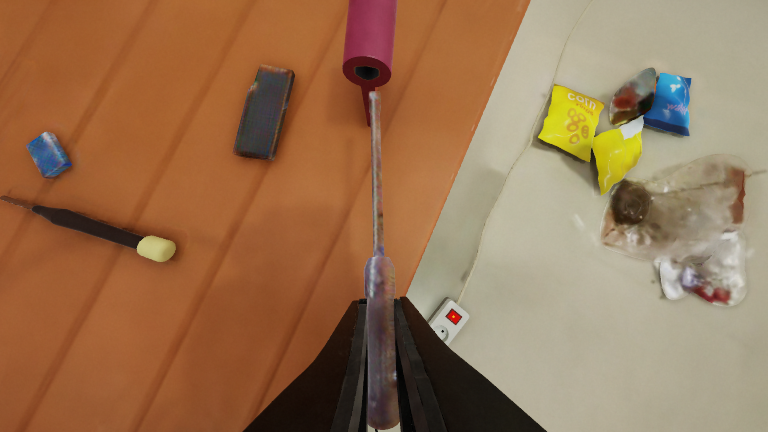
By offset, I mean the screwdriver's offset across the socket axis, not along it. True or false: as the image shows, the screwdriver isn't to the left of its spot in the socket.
True

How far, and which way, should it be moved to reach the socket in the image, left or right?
4.1 mm left

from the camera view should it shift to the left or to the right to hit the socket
to the left

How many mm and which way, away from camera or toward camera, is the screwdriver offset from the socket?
2.5 mm away from the camera.

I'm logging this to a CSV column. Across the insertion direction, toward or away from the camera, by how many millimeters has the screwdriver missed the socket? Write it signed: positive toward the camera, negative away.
-2.5

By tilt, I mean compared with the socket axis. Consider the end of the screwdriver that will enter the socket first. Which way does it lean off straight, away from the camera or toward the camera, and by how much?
Away from the camera, 10°

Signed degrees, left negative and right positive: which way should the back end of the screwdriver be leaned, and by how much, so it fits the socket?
-5°

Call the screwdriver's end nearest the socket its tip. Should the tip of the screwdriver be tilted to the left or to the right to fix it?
The tip should be tilted to the right.

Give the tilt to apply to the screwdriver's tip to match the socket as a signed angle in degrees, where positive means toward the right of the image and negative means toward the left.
+5°
